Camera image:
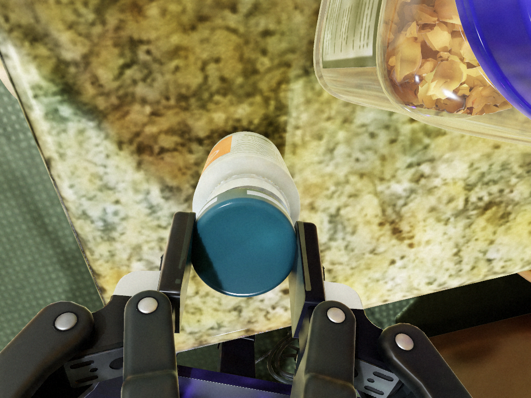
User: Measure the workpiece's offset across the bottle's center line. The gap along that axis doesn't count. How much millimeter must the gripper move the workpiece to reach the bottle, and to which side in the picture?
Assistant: 2 mm to the right

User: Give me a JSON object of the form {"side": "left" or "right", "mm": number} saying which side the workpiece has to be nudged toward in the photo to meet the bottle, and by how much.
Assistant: {"side": "right", "mm": 2}
